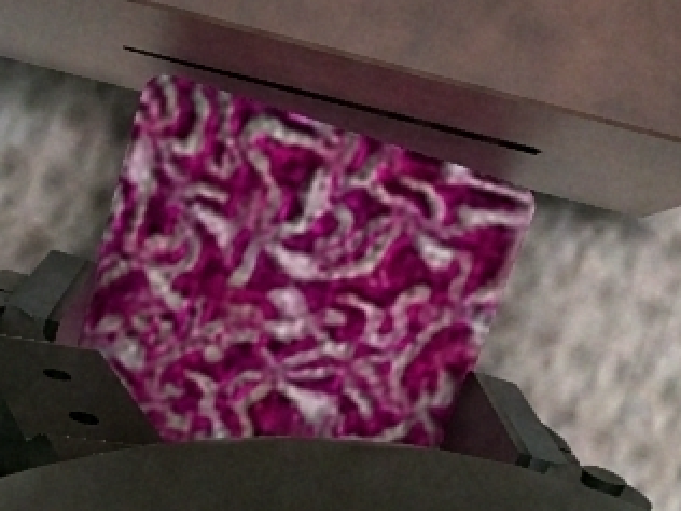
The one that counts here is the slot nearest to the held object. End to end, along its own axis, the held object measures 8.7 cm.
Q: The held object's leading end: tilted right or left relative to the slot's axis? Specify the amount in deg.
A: Right, 4°

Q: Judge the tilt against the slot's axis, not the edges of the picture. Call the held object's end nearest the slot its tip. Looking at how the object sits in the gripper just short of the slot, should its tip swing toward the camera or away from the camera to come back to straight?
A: Its tip should swing 17° away from the camera.

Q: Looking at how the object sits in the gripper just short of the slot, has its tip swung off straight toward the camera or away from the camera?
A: Its tip has swung 17° toward the camera.

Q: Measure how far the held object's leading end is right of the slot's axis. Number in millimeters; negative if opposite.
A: 3

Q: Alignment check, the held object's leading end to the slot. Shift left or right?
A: Left

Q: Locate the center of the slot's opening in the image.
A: [334, 99]

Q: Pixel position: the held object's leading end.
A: [347, 130]

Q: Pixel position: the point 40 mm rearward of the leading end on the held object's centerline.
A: [263, 394]

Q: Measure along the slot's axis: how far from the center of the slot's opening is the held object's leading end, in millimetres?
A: 4 mm

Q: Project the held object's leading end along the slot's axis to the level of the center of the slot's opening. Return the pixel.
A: [353, 104]

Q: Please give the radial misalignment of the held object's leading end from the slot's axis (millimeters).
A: 3 mm
